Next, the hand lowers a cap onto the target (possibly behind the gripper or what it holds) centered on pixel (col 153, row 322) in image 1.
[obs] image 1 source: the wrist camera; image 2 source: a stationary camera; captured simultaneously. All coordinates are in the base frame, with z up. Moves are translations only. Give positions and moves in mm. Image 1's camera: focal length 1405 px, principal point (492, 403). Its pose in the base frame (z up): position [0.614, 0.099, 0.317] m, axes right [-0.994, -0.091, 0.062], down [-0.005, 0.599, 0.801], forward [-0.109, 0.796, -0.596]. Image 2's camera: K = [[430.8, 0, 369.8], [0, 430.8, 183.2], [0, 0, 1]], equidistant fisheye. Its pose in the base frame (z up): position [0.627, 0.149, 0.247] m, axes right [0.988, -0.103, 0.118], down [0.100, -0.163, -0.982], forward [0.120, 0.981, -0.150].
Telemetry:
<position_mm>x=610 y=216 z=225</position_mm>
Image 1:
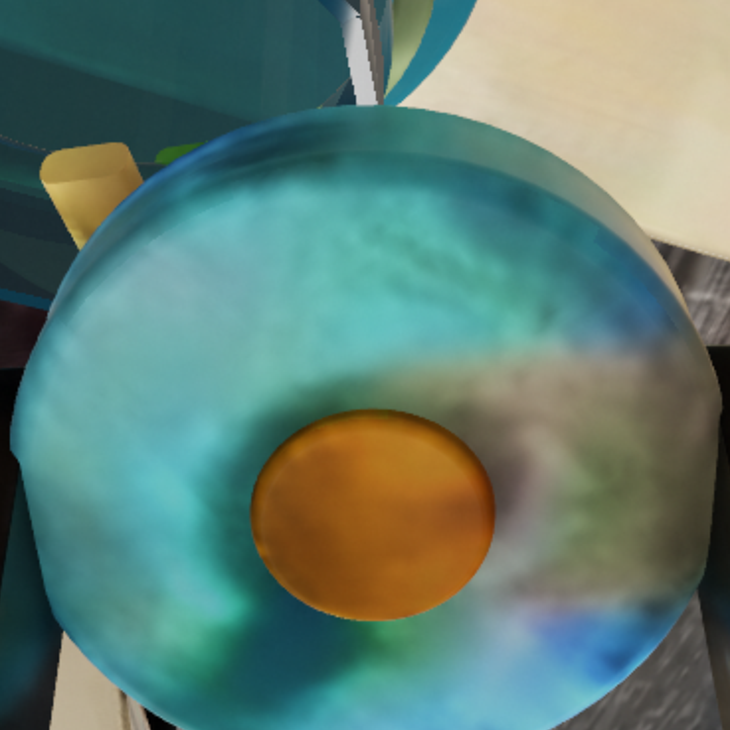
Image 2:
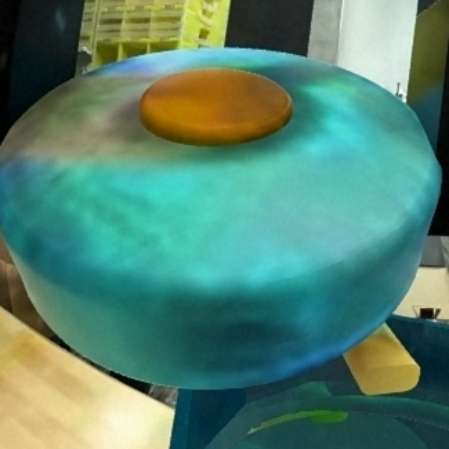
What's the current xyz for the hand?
x=610 y=216 z=225

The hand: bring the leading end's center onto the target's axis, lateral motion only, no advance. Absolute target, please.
x=634 y=219 z=225
